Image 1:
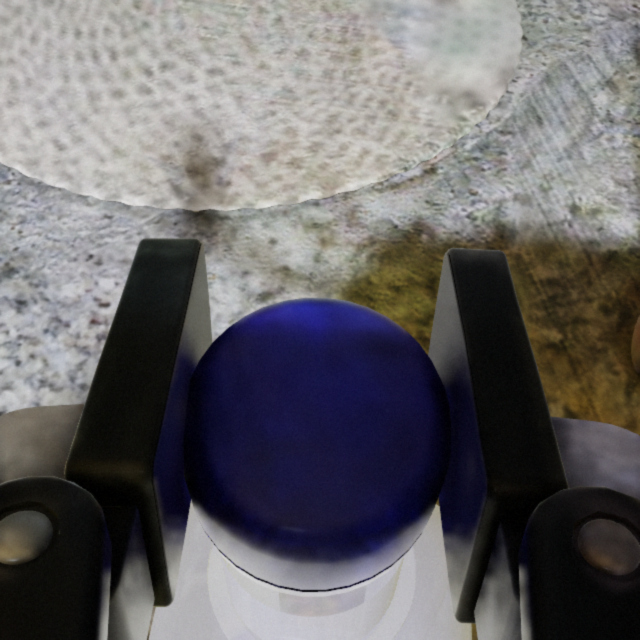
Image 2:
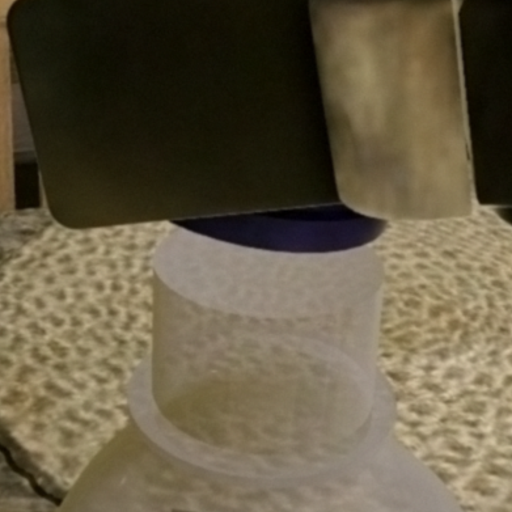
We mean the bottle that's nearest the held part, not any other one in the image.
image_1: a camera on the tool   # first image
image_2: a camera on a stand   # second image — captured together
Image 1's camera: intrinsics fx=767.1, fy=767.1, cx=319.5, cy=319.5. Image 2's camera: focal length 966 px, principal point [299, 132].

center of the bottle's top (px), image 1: [312, 516]
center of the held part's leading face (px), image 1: [314, 470]
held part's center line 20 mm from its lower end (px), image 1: [315, 408]
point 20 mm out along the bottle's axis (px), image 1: [314, 444]
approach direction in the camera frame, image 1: [-0.02, 0.61, 0.79]
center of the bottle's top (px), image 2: [269, 259]
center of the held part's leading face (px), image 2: [252, 186]
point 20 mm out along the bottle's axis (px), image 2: [283, 89]
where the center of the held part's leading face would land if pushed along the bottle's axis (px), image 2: [247, 257]
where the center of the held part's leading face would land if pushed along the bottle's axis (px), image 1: [313, 498]
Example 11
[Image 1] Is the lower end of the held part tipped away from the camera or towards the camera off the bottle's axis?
away
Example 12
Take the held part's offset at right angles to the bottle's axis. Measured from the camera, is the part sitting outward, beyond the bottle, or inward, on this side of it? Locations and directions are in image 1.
Outward
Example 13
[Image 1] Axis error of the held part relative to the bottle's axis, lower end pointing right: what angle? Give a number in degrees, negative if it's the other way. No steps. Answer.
0
